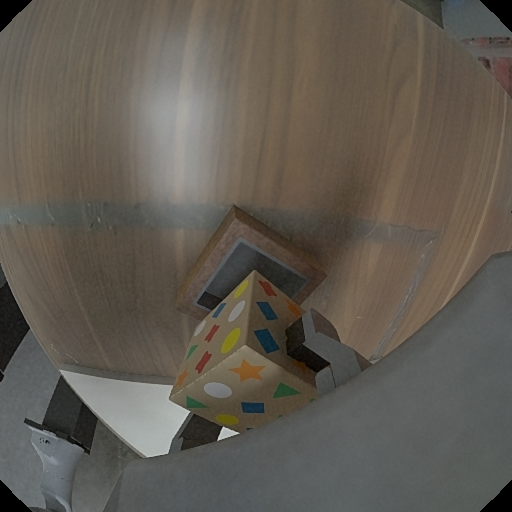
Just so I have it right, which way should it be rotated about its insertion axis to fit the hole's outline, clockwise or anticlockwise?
Anticlockwise
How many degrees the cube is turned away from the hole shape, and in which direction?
6° clockwise
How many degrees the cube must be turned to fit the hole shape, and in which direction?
6° counterclockwise
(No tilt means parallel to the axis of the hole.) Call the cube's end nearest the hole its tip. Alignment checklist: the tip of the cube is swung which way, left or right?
right
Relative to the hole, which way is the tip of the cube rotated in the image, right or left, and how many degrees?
Right, 9 degrees
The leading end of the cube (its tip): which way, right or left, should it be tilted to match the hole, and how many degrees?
Left, 9°
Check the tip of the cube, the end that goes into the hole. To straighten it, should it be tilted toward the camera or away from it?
Toward the camera
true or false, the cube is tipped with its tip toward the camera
false
